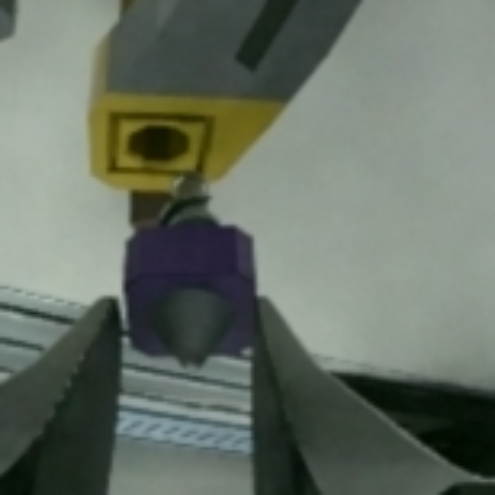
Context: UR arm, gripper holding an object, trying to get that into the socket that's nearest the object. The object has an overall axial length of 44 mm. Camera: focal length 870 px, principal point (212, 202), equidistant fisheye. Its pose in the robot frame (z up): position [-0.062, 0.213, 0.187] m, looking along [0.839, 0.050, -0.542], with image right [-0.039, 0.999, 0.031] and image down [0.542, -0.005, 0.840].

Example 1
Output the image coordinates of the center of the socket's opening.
(159, 146)

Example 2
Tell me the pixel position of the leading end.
(189, 178)

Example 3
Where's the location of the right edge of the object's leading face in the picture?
(205, 178)

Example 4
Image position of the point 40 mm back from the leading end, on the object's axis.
(191, 347)

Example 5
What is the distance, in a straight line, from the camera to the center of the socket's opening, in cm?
16.9 cm

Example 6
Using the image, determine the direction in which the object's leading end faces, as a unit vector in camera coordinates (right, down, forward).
[-0.03, -0.68, 0.73]

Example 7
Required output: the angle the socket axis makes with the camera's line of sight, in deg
53 deg

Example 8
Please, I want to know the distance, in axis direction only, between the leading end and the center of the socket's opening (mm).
8.1 mm

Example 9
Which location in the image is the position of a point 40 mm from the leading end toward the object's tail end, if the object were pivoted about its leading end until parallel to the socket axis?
(193, 378)

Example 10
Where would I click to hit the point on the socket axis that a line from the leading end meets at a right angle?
(158, 181)

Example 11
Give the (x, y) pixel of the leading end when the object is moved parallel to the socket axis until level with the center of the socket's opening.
(188, 144)

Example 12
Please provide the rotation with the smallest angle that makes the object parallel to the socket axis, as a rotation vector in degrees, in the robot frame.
[-1, 14, 0]

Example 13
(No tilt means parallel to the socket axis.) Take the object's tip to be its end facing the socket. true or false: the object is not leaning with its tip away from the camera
false

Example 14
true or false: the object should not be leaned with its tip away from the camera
true

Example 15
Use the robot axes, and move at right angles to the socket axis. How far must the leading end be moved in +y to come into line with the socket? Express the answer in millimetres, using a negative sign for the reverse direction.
-5.7

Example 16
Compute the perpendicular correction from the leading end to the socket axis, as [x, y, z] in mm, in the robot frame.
[0.8, -5.7, 0.0]

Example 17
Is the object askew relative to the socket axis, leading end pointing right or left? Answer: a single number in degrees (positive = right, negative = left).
0
